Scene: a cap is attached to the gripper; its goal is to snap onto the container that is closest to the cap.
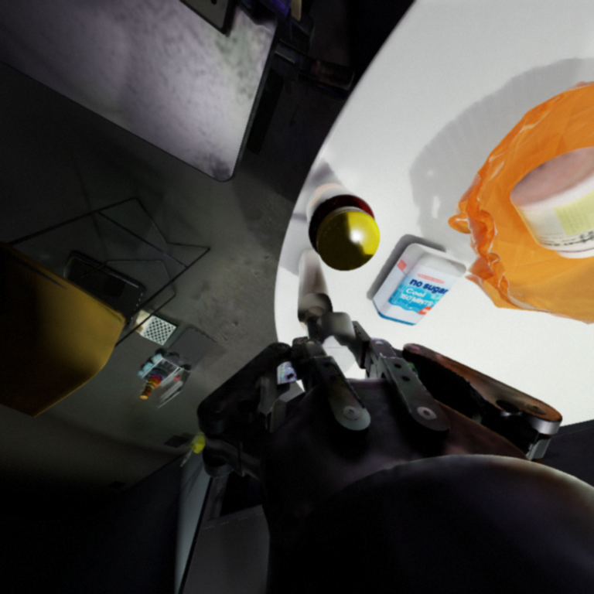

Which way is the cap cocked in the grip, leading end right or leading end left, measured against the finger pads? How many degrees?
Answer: 0°
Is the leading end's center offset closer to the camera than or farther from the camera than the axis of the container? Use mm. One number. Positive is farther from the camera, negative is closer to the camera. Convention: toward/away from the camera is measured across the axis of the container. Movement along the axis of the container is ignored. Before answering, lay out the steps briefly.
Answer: Leading end at (332, 332), container at (316, 323)
Gap along the axis ≈ 9.8 mm
Pushed straight on, it lands at (331, 324)
Its miss has a component of 2.7 px farther from the camera
Scale that way ≈ 0.86 px/mm
Offset = 2.7 / 0.86 = 3.1 mm
So: 3.1
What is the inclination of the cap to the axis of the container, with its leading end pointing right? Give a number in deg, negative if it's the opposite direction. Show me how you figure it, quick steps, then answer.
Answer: Leading end at (332, 332)
20 mm back along its center line: (337, 353)
If it were straight, that would be at (336, 352)
The difference has a component of 0.6 px right
At about 1.39 px/mm, that's 0.6 / 1.39 = 0.4 mm
Its back end leans asin(0.4 / 20) = 1° that way, so its leading end points left
So: -1
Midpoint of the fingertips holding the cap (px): (330, 331)
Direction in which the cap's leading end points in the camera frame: [-0.01, -0.60, 0.80]
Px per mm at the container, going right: 1.2
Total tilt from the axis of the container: 2°
